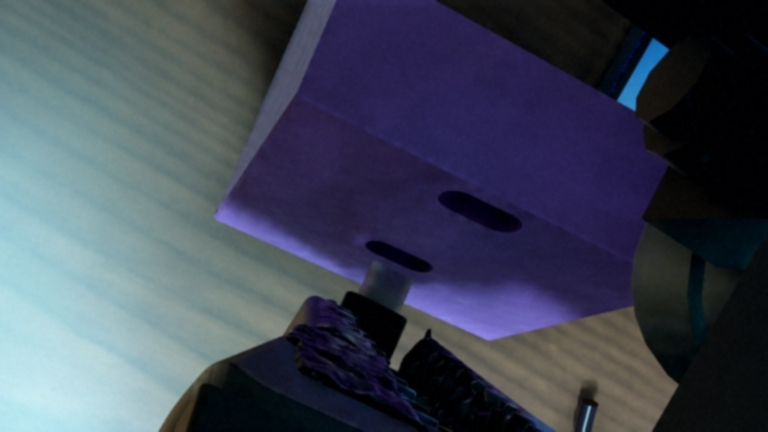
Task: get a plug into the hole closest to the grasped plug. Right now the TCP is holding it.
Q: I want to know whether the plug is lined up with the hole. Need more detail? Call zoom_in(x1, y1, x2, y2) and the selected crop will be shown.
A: zoom_in(300, 170, 470, 340)
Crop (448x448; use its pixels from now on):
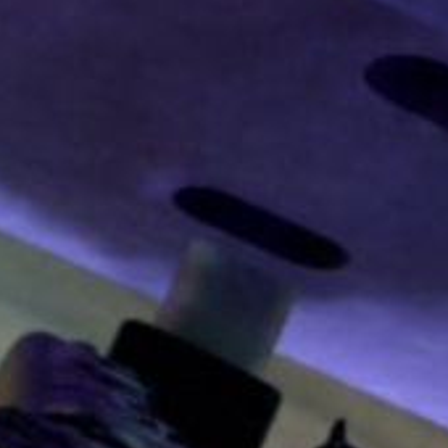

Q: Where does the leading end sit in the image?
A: [246, 266]

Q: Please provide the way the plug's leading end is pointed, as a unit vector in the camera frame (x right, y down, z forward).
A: [0.41, -0.88, 0.24]

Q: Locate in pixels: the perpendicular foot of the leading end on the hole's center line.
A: [244, 277]

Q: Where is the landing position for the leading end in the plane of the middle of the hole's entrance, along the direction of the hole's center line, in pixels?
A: [262, 217]

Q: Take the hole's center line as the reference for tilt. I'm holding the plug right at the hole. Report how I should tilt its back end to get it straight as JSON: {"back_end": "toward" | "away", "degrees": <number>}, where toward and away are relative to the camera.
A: {"back_end": "toward", "degrees": 8}

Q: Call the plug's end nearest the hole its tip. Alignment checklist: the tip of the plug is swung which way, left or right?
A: right

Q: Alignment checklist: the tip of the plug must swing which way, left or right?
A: left

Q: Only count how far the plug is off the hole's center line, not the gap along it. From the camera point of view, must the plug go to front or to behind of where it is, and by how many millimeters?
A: To behind, 2 mm
